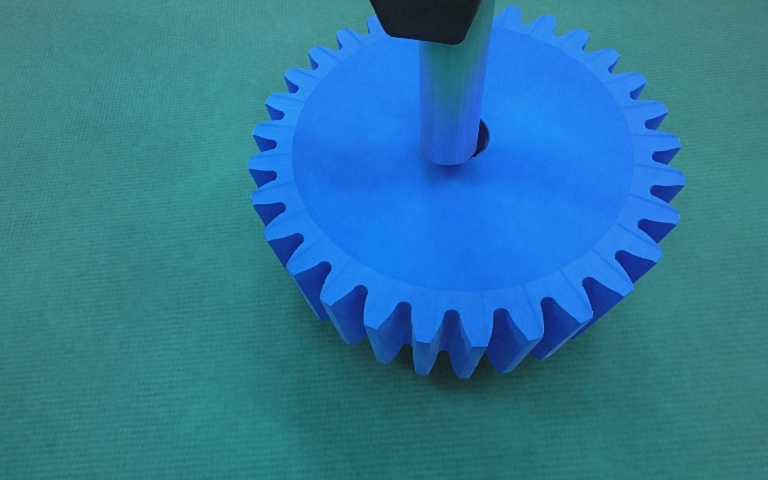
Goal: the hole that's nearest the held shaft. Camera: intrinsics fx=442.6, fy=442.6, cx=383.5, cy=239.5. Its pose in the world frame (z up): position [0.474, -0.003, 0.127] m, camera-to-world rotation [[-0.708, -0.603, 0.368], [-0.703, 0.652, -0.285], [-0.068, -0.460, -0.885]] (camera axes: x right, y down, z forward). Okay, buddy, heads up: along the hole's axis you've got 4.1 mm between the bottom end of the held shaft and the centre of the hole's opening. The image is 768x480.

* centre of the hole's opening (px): [456, 134]
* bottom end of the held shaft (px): [447, 146]
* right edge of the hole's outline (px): [487, 137]
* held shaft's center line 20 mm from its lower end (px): [452, 62]
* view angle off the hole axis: 41°
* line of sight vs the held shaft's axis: 47°
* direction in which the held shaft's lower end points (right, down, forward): [0.07, 0.58, 0.81]
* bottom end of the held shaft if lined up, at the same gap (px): [458, 122]
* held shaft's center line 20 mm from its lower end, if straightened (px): [454, 72]
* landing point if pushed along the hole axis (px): [446, 158]

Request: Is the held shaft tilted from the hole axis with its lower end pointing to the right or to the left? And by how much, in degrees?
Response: right, 1°

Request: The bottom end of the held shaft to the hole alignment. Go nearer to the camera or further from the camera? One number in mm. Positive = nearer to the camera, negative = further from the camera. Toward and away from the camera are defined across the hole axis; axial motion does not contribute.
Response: -7.0

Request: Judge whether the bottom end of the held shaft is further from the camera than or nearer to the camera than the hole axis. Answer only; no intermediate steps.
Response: nearer

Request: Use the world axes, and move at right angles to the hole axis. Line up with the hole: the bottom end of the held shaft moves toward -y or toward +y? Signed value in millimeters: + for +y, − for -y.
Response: -6.6

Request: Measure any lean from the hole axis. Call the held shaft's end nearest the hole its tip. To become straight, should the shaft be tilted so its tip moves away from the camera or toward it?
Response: It should be tilted so its tip moves away from the camera.

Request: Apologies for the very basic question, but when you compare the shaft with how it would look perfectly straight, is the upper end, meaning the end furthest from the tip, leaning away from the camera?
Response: Yes

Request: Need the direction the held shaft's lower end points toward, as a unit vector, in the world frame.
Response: [-0.10, 0.09, -0.99]

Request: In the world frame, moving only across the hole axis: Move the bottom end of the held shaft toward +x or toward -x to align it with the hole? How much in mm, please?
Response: +x, 2.7 mm

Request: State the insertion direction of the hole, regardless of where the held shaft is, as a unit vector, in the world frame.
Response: [0.00, 0.00, -1.00]
